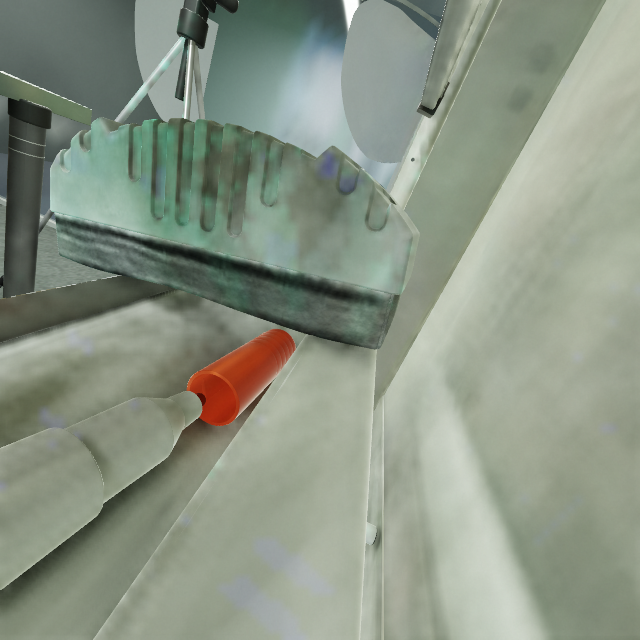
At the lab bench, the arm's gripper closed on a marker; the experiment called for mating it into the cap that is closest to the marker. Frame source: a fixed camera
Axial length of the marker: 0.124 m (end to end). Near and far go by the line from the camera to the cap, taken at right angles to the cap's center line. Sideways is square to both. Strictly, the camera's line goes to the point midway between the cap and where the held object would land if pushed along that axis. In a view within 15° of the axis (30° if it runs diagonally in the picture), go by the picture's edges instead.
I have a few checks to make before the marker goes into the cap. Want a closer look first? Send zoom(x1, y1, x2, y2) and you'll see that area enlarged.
zoom(120, 340, 280, 500)
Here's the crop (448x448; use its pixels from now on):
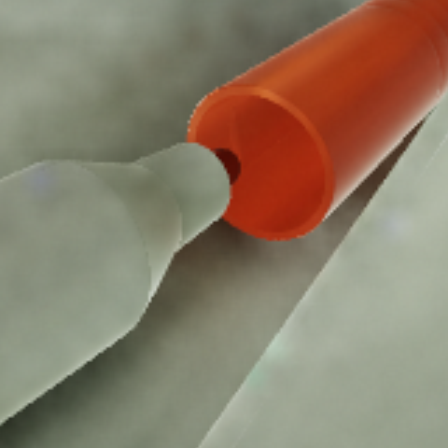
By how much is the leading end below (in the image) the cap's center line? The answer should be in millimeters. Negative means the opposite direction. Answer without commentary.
-2
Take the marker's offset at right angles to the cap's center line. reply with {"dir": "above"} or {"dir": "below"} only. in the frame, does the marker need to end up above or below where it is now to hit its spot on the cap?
{"dir": "below"}
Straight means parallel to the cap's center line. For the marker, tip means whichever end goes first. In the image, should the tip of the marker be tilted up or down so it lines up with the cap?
up
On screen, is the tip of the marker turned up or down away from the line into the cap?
down
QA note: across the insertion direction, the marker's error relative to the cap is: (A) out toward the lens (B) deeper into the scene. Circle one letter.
A
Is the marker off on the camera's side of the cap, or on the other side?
the camera's side
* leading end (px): (232, 161)
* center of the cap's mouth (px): (258, 164)
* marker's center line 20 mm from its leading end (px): (23, 280)
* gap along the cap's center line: 3 mm
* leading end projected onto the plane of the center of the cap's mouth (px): (255, 144)
